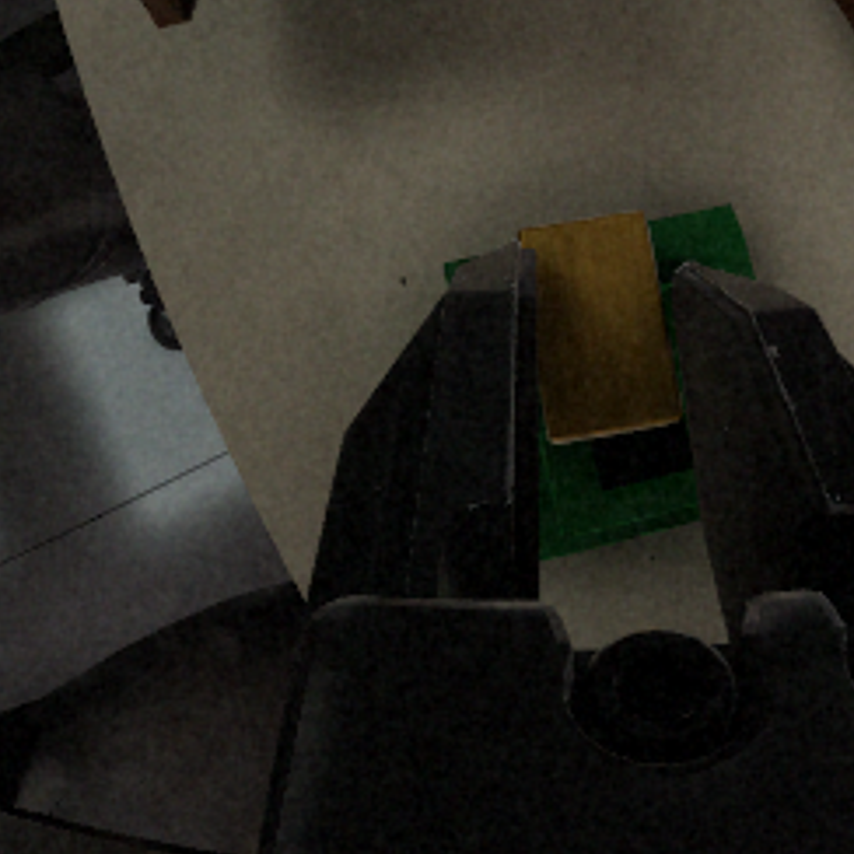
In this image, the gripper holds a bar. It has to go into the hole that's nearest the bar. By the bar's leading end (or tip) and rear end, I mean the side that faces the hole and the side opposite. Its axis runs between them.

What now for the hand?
Tilt the bar's rear end 5 deg right and 3 deg toward the bottom of the picture, pivoting on its leading end. Roll it 4 deg counterclockwise, as seen from its rear end. Move the bar 7 mm right and 7 mm toward the bottom of the picture. Then slide it straight in.
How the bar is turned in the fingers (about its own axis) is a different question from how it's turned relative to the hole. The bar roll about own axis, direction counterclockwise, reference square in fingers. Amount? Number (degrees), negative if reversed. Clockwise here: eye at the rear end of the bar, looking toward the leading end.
9
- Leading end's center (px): [592, 339]
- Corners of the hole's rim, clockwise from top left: [557, 305], [681, 278], [728, 472], [604, 505]
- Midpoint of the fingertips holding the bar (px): [597, 286]
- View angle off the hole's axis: 12 deg
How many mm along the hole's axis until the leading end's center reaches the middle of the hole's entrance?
Unclear from nearly end-on: probably 0 to 9 mm. A look from the side would help.
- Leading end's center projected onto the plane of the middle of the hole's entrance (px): [590, 340]
